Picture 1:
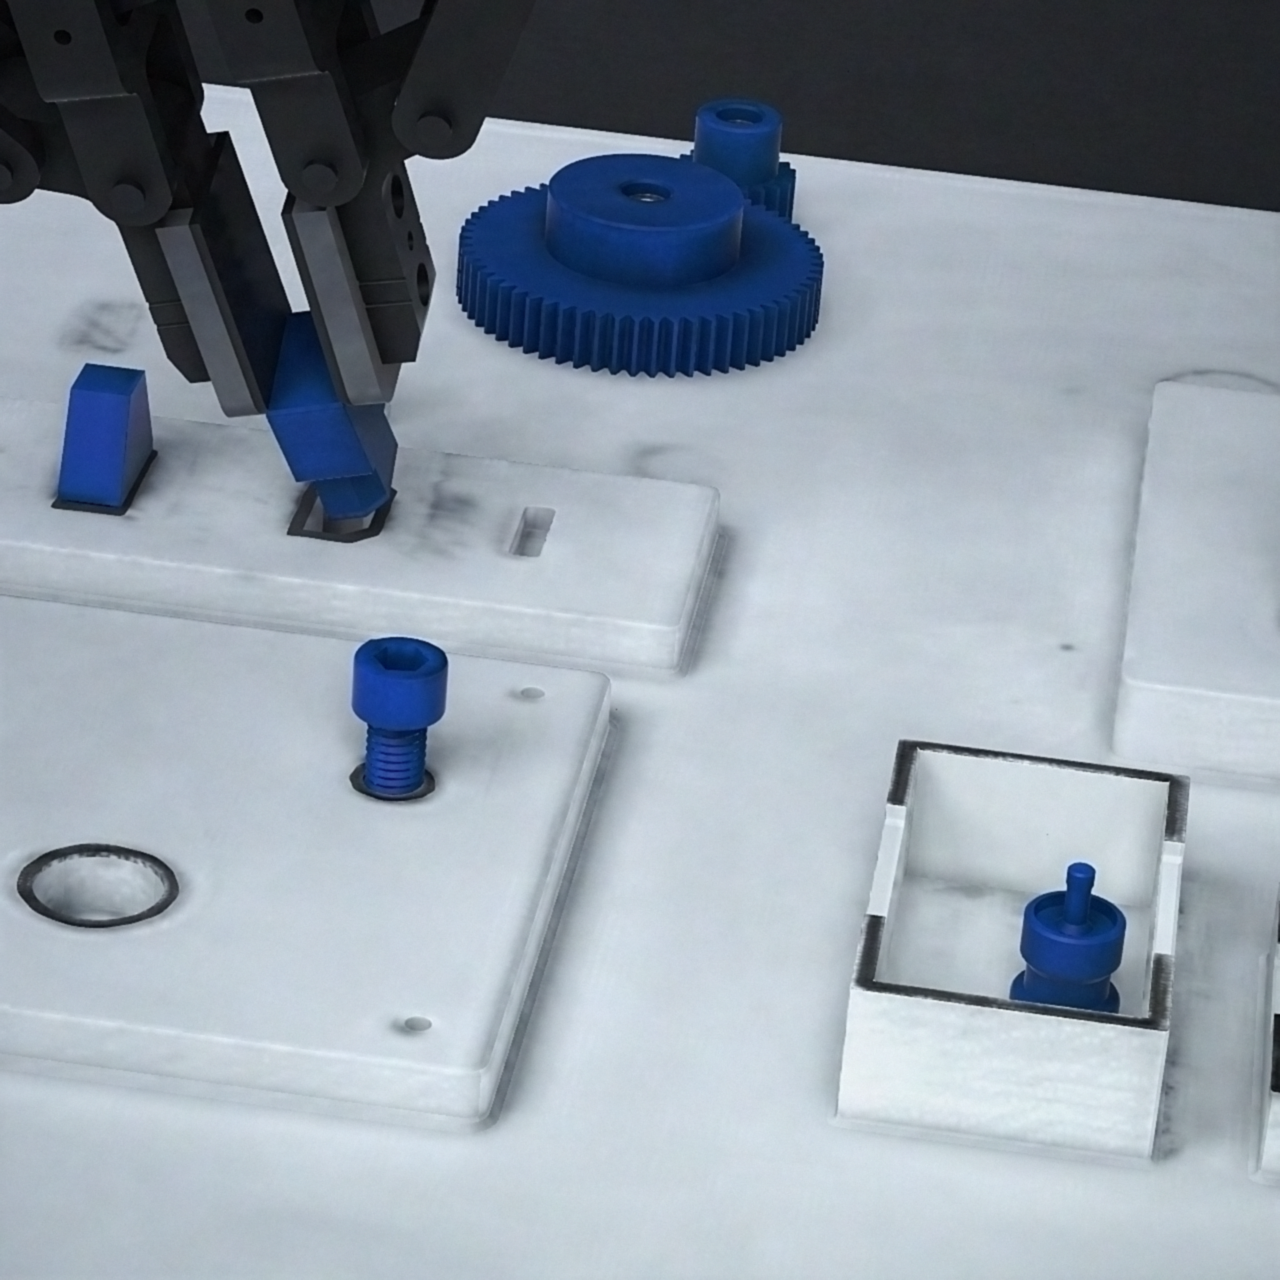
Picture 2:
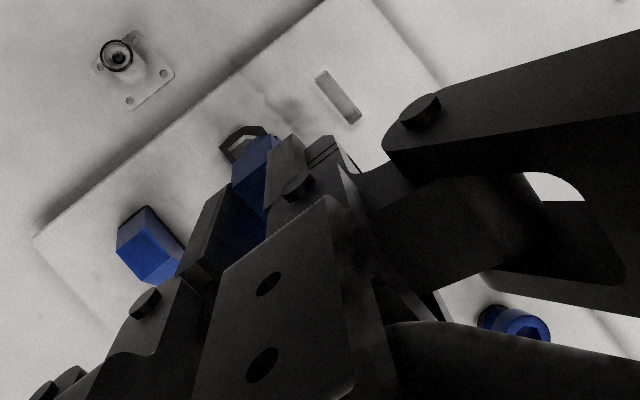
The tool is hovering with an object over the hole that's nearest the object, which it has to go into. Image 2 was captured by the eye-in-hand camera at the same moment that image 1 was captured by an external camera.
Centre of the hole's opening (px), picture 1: [344, 507]
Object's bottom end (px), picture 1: [365, 474]
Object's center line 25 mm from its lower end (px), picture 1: [314, 360]
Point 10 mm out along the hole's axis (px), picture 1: [347, 447]
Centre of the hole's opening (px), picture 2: [261, 162]
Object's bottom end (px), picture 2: [277, 160]
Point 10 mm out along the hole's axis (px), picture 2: [260, 160]
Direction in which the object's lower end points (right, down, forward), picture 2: [-0.11, -0.47, 0.88]
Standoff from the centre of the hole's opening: 7.3 mm
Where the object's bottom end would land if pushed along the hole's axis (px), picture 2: [277, 162]
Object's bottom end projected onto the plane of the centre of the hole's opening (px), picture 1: [363, 518]
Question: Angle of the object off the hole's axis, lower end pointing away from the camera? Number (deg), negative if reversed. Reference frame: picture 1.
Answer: 20
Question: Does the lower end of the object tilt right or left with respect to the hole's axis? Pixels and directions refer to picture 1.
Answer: Right
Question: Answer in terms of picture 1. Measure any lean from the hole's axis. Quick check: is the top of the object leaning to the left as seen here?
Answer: Yes.
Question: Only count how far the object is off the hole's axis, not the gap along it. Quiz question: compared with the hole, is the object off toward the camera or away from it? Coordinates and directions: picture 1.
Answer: Toward it
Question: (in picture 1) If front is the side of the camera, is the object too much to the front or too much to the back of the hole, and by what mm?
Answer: Too much to the front, 3.4 mm.
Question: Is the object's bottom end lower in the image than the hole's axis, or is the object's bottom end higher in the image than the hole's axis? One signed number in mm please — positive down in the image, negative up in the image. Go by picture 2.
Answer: 0.0
